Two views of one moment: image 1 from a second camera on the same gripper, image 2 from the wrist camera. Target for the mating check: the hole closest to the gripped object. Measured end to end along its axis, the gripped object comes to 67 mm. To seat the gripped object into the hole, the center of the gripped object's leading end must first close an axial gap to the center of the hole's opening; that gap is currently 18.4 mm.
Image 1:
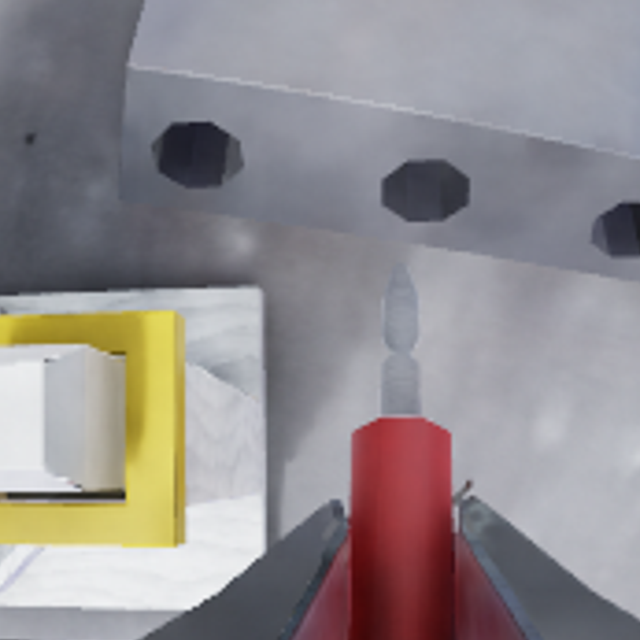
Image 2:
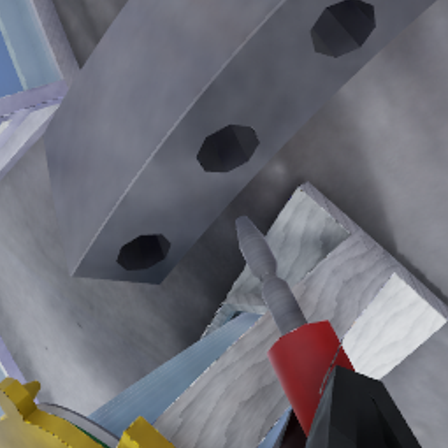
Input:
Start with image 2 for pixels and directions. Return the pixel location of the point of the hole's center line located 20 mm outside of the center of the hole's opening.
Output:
[258, 209]
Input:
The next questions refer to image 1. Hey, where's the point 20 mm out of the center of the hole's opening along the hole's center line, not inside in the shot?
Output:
[430, 280]
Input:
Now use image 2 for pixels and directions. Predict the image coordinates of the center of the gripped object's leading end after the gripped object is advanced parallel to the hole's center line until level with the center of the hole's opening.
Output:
[215, 163]
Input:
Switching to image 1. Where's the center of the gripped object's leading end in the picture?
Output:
[400, 266]
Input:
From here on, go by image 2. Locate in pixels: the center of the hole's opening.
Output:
[228, 149]
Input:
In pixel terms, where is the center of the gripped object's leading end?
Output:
[240, 218]
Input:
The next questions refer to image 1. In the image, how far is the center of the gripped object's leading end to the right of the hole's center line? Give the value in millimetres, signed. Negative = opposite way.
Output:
-5
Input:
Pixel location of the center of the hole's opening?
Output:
[425, 191]
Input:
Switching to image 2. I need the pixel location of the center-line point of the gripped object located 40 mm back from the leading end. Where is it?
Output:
[316, 373]
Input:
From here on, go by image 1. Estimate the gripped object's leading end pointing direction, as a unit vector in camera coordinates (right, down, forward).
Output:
[0.01, -0.84, 0.55]
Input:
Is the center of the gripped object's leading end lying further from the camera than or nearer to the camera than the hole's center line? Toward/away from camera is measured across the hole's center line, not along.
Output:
nearer
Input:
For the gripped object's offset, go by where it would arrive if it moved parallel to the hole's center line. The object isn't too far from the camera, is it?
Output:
No, it isn't.
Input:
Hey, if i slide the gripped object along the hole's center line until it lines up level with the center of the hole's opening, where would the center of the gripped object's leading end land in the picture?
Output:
[398, 186]
